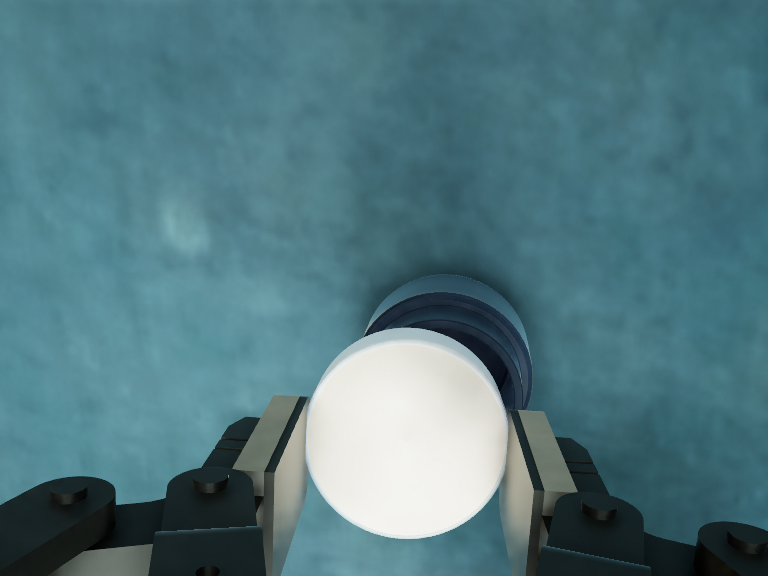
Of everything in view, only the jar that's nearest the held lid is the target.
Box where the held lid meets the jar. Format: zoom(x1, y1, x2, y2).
zoom(140, 166, 550, 576)
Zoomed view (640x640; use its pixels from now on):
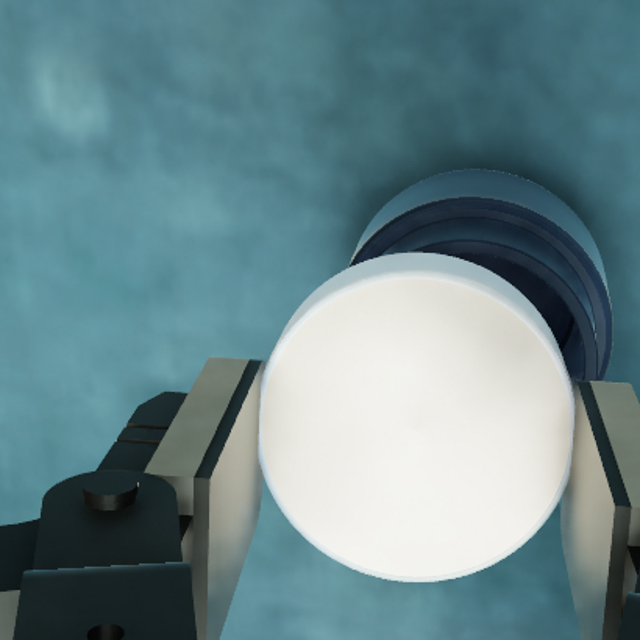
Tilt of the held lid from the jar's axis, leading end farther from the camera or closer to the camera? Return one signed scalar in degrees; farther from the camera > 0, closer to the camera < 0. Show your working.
If it were straight, the held lid would be seen about 25° from end-on
It's seen about 17° from end-on
Its back end leans 25 - 17 = 8° closer to the camera, so its leading end points farther from the camera
=> 8
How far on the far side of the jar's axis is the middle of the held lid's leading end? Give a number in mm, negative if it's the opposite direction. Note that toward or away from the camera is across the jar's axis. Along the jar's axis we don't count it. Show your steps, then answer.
Leading end at (417, 400), jar at (468, 362)
Gap along the axis ≈ 10.6 mm
Pushed straight on, it lands at (423, 368)
Its miss has a component of 13.7 px farther from the camera
Scale that way ≈ 6.6 px/mm
Offset = 13.7 / 6.6 = 2.1 mm
=> 2.1
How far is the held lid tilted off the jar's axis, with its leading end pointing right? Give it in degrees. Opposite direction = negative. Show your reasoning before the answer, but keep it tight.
Leading end at (417, 400)
10 mm back along its center line: (415, 424)
If it were straight, that would be at (410, 434)
The difference has a component of 3.8 px right
At about 8.02 px/mm, that's 3.8 / 8.02 = 0.5 mm
Its back end leans asin(0.5 / 10) = 3° that way, so its leading end points left
=> -3
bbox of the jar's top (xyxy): [341, 239, 598, 479]
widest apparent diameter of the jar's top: 259 px
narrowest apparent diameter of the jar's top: 237 px
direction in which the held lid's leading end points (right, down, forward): [0.05, -0.14, 0.99]
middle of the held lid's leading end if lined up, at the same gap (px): (464, 394)
